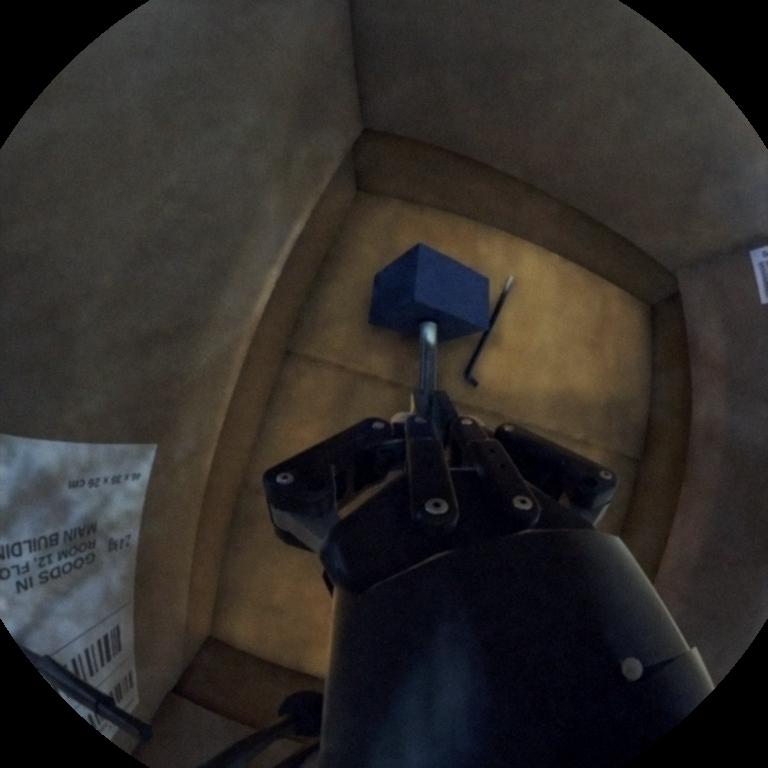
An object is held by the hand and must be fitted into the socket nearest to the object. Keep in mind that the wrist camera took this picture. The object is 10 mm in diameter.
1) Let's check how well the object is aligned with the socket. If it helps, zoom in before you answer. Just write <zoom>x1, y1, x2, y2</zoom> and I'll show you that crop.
<zoom>380, 290, 480, 390</zoom>
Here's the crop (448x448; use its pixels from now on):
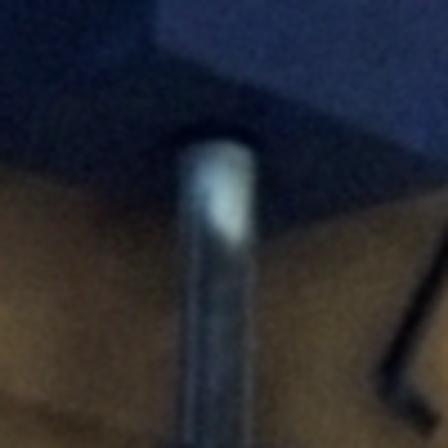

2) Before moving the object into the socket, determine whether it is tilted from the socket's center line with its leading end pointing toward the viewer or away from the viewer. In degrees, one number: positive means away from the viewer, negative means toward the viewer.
0
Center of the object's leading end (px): (217, 153)
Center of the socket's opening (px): (219, 142)
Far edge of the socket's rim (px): (217, 159)
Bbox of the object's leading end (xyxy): [181, 140, 253, 166]
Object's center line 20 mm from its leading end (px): (214, 295)
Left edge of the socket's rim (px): (167, 137)
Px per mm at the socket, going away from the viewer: 2.6
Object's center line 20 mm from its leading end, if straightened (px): (205, 294)
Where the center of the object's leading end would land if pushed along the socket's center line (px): (217, 146)
